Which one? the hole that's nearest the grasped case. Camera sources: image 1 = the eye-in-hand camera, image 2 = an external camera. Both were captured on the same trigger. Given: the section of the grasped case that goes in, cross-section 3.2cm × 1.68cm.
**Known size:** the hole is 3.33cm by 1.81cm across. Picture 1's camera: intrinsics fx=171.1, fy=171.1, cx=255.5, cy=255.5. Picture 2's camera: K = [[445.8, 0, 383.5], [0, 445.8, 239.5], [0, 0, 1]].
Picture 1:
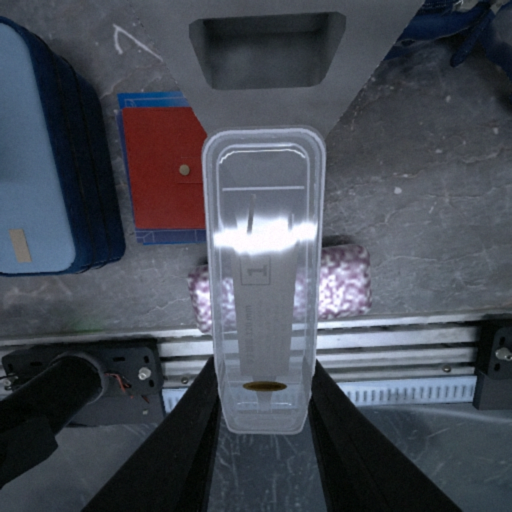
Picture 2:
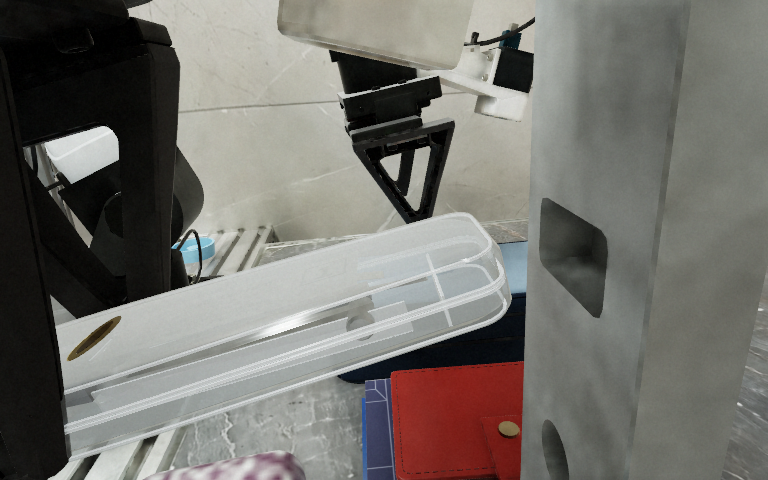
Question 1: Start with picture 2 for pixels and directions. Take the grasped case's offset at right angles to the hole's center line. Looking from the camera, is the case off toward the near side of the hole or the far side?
Far side
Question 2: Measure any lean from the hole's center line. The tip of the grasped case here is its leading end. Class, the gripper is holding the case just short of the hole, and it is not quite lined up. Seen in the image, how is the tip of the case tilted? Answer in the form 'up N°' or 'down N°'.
up 12.0°
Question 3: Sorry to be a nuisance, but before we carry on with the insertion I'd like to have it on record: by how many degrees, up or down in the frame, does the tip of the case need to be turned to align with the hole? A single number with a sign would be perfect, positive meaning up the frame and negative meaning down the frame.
-12.0°
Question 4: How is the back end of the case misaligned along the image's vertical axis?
Tilted down
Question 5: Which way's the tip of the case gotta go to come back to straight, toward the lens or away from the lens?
Away
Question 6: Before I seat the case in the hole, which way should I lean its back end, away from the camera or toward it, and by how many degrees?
Toward the camera, by 4.6 degrees.
